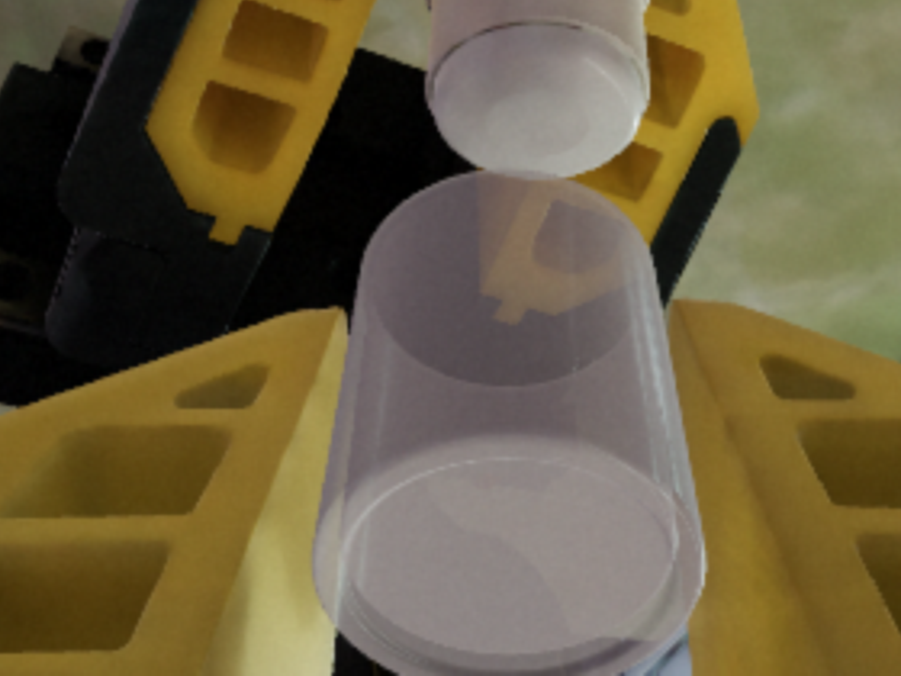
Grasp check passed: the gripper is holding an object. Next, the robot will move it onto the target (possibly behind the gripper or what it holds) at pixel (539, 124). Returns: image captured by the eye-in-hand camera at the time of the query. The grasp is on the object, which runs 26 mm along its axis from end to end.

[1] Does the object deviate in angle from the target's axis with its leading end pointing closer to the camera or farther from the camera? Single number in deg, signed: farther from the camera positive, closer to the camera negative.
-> 15

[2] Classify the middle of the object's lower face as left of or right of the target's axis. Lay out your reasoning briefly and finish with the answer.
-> Leading end at [507, 285], target at [539, 124]
Gap along the axis ≈ 16.9 mm
Pushed straight on, it lands at [507, 129]
Its miss has a component of 32.5 px left
Scale that way ≈ 10.24 px/mm
Offset = 32.5 / 10.24 = 3.2 mm
So: Left
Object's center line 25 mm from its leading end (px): [508, 561]
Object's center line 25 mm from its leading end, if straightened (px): [507, 612]
